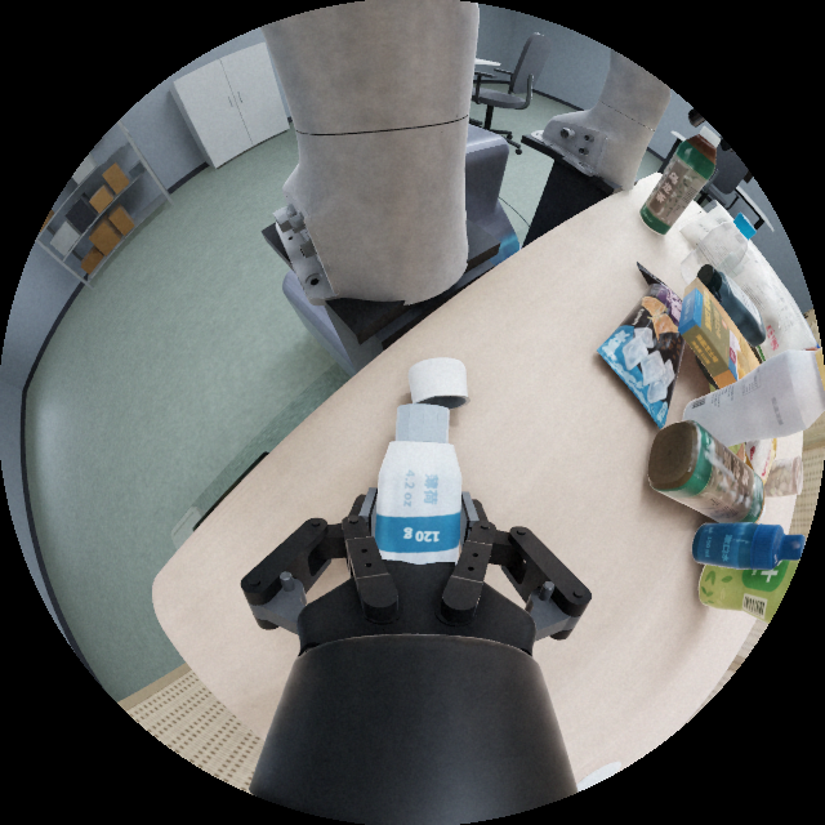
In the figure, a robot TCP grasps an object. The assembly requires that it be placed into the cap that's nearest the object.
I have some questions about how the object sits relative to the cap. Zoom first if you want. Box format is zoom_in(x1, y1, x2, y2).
zoom_in(270, 340, 530, 600)
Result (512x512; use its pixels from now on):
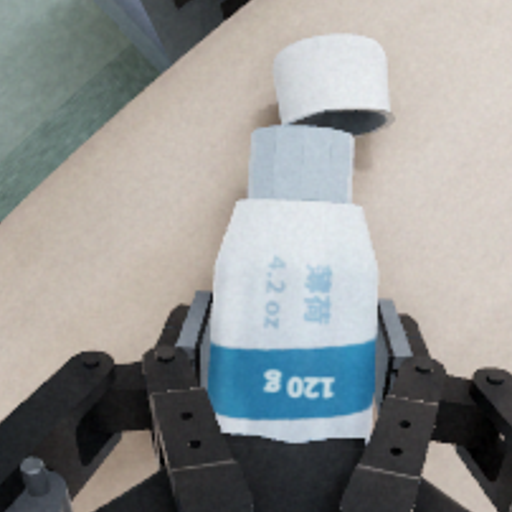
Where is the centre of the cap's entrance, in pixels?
(336, 126)
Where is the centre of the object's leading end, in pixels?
(302, 135)
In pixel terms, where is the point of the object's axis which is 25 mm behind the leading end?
(299, 214)
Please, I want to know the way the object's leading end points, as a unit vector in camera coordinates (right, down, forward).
[0.05, -0.98, 0.17]
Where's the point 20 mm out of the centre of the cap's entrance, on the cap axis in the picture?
(343, 184)
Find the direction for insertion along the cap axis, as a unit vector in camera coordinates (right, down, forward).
[-0.09, -0.96, 0.25]
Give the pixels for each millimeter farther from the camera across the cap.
0.8
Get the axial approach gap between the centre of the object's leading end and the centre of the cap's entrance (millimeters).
5
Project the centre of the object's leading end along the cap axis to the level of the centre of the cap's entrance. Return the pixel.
(301, 121)
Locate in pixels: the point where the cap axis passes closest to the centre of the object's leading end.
(338, 139)
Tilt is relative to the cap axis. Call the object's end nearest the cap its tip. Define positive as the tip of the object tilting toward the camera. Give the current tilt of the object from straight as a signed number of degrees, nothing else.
4
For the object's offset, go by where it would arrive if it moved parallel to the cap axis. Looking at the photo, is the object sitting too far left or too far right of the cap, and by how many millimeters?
Too far left, 11 mm
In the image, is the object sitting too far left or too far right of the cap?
Left
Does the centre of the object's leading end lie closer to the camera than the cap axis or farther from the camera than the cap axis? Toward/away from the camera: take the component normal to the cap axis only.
closer
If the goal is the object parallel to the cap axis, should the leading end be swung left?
yes
